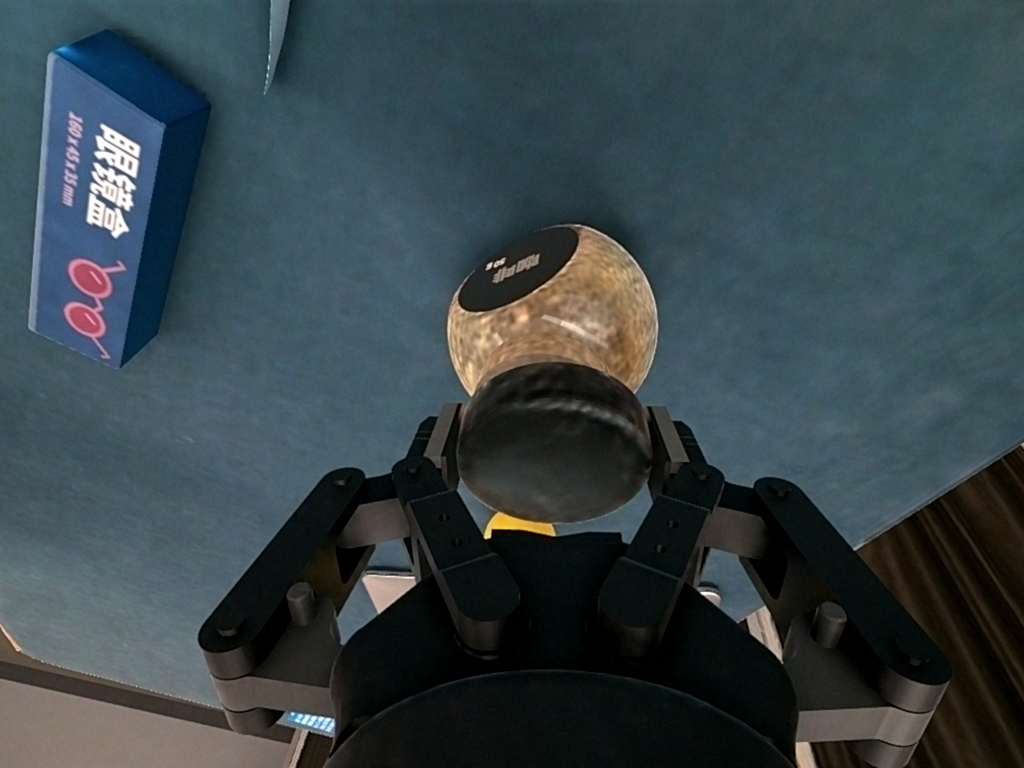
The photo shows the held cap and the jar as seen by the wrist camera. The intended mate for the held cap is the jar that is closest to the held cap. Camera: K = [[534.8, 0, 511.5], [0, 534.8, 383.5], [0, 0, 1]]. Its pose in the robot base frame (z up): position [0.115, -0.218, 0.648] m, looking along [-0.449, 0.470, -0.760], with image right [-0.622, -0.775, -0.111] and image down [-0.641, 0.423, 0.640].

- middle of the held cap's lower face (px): (553,432)
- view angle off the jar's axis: 43°
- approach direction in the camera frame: [0.11, -0.64, 0.76]
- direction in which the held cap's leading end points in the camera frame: [0.05, -0.66, 0.75]
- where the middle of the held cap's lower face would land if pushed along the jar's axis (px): (555,403)
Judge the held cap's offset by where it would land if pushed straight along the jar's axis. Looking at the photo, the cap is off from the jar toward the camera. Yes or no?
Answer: Yes
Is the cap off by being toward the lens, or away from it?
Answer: Toward the lens, 4 mm.
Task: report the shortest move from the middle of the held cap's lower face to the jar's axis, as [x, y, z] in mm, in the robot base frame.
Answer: [-0.7, 6.1, 0.0]
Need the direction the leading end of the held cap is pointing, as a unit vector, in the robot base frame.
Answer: [0.05, 0.03, -1.00]
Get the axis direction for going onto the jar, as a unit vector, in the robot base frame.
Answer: [0.00, 0.00, -1.00]
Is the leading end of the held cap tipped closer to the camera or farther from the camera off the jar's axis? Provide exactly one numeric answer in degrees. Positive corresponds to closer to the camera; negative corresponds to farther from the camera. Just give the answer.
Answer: 1
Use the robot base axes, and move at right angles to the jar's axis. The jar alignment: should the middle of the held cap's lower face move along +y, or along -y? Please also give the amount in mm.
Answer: +y, 6 mm
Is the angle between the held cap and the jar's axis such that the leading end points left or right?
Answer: left
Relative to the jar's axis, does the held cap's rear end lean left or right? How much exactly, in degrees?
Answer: right, 3°
